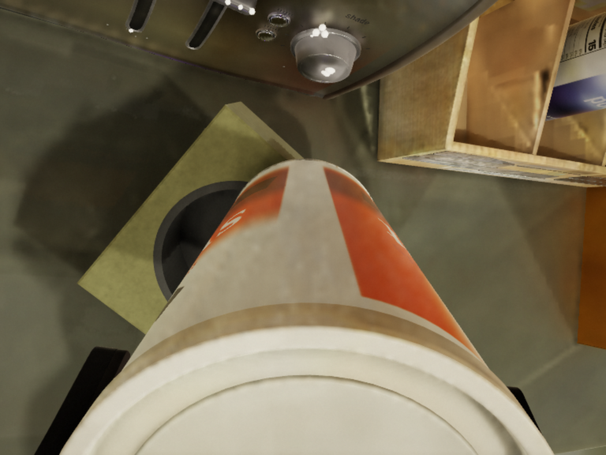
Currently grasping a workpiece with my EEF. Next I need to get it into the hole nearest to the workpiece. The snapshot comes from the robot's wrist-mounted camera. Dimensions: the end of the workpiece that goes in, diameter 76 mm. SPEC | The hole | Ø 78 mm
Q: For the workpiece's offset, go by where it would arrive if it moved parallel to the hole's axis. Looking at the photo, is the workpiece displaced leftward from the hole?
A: No
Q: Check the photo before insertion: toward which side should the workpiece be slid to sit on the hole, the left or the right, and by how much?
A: The left, 30.8 mm
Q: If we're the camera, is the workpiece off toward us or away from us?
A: toward us
